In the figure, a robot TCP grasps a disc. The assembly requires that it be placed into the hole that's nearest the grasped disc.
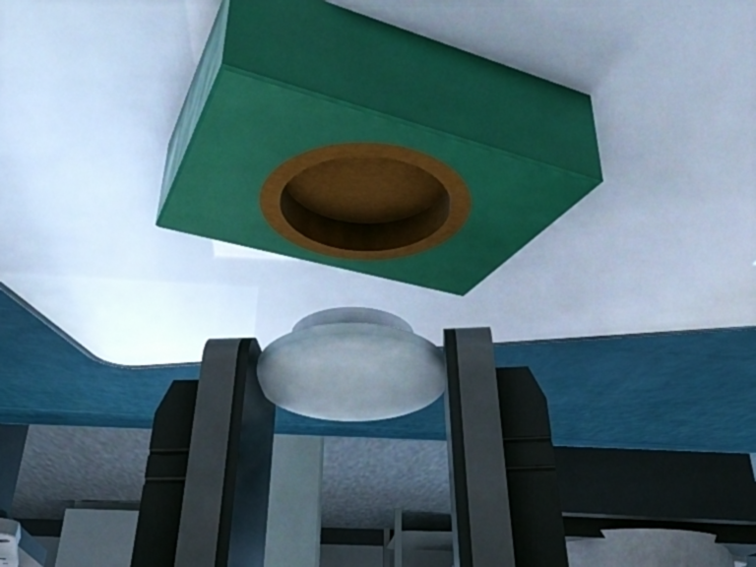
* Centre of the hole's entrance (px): (365, 208)
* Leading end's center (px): (352, 336)
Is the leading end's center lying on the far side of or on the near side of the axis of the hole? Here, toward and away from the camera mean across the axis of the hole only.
Near side
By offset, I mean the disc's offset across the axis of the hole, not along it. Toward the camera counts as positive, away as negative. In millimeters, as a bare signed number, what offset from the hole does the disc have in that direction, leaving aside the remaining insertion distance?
14.1
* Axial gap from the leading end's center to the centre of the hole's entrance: 0.0334 m
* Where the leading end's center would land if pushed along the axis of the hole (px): (357, 163)
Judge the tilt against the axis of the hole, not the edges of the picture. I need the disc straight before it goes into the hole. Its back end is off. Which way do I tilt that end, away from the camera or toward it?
Away from the camera.
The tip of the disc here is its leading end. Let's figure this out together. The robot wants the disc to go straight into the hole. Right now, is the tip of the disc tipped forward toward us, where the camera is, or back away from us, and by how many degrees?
Back away from us, 2.9 degrees.
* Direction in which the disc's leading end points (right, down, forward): [-0.01, -0.86, 0.52]
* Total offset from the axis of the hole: 0.0142 m
